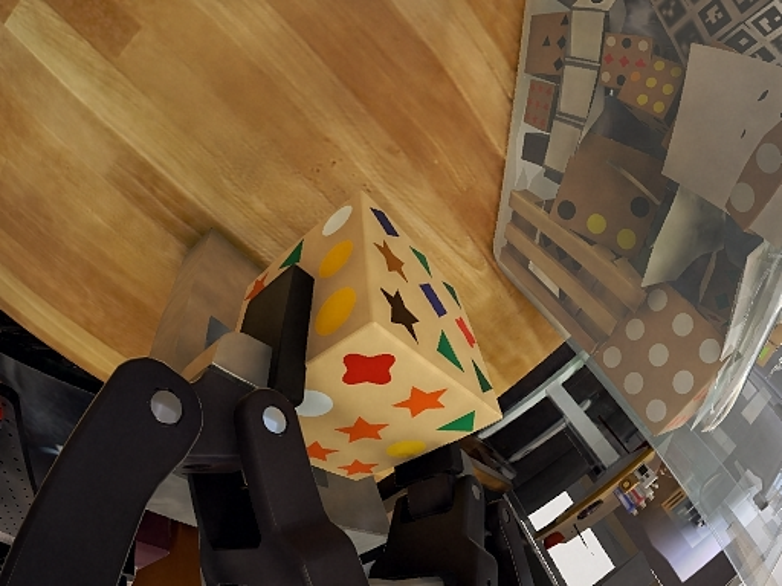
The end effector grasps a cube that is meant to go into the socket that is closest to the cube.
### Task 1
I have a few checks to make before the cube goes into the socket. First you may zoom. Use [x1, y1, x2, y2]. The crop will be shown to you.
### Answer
[130, 156, 560, 586]
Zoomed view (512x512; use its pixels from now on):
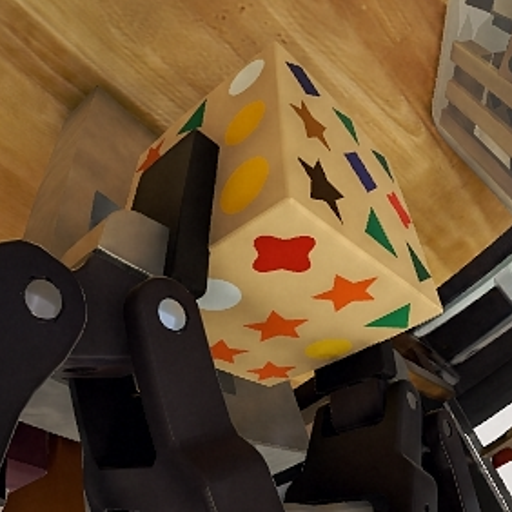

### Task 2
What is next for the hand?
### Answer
Swing the cube's rear end 4° up in the image and 14° farther from the camera, pivoting on its leading end. Move the cube 2 mm up in the image and 12 mm farther from the camera. Then guide it straight in.

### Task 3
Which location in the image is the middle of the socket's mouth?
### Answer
[160, 292]

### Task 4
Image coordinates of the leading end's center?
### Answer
[197, 273]

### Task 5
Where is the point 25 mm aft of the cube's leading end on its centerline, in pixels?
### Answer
[259, 236]

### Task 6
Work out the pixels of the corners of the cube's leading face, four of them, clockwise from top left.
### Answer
[137, 158], [260, 242], [268, 388], [96, 321]

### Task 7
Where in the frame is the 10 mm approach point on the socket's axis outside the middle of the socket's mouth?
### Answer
[180, 277]

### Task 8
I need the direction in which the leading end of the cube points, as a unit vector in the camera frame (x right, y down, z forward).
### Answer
[-0.78, 0.53, 0.34]

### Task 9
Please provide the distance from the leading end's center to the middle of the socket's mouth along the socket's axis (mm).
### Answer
22

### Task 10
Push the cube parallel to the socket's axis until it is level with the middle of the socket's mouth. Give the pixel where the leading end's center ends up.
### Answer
[149, 310]

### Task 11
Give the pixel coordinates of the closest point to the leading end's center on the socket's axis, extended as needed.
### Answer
[205, 257]

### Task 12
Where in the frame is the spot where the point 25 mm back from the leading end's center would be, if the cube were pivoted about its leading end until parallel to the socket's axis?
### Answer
[261, 224]
